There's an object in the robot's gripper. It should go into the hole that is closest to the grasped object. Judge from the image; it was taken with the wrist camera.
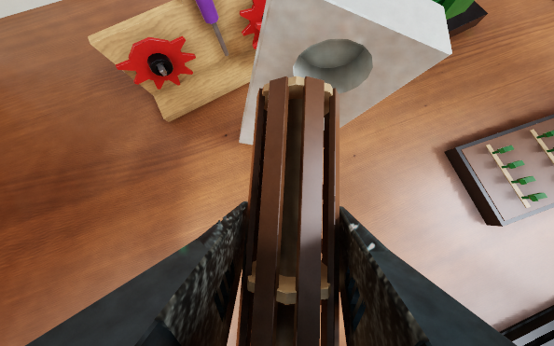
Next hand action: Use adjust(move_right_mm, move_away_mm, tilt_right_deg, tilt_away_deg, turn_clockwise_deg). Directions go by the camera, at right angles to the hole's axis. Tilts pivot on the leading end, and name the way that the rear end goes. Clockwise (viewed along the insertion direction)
adjust(17.9, 5.0, -1, -5, 0)
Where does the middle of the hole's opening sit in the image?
(331, 72)
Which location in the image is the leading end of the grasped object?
(297, 100)
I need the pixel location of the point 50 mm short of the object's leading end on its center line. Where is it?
(293, 193)
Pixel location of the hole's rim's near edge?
(336, 38)
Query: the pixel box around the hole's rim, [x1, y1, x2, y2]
[293, 39, 372, 95]
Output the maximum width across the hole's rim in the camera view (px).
81 px
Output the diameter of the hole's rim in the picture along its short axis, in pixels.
55 px
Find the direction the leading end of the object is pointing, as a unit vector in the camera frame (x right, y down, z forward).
[0.05, -0.98, 0.17]
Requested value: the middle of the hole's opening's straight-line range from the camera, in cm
12.3 cm
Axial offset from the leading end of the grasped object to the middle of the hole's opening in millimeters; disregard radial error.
21.6 mm
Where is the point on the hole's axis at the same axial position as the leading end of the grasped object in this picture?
(330, 105)
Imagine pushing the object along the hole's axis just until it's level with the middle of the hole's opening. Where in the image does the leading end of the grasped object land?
(300, 66)
